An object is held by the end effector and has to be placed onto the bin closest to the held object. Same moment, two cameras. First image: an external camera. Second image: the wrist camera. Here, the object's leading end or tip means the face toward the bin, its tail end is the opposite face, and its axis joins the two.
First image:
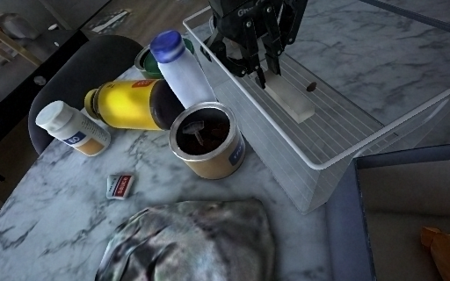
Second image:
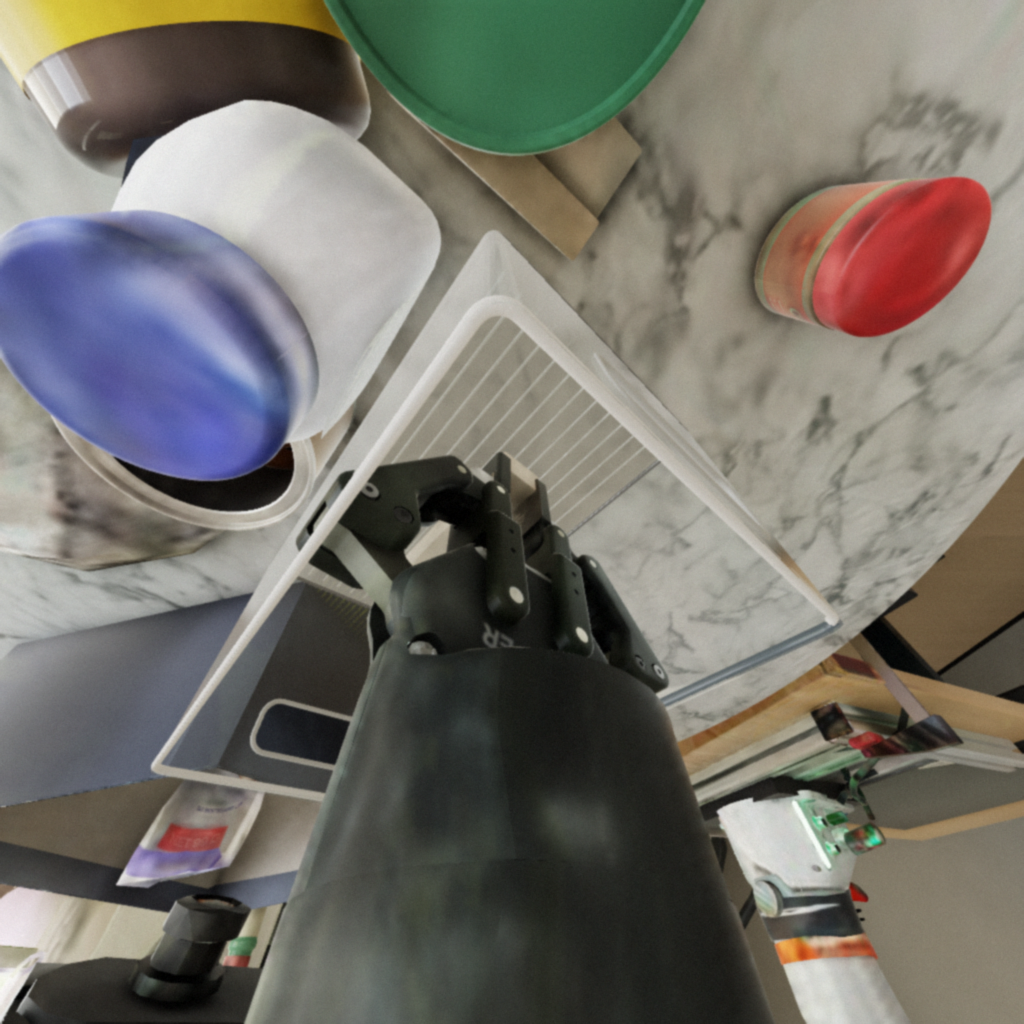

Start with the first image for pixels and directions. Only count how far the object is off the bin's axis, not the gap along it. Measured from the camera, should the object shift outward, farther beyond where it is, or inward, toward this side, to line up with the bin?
Inward
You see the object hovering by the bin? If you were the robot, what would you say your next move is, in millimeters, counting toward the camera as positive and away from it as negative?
+8 mm
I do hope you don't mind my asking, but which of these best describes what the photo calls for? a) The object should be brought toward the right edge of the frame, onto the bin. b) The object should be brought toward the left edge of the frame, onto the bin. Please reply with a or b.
a
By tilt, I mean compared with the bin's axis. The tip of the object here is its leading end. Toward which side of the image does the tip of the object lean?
Right
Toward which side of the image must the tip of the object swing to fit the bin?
Left
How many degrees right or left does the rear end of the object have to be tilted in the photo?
4.9° right.
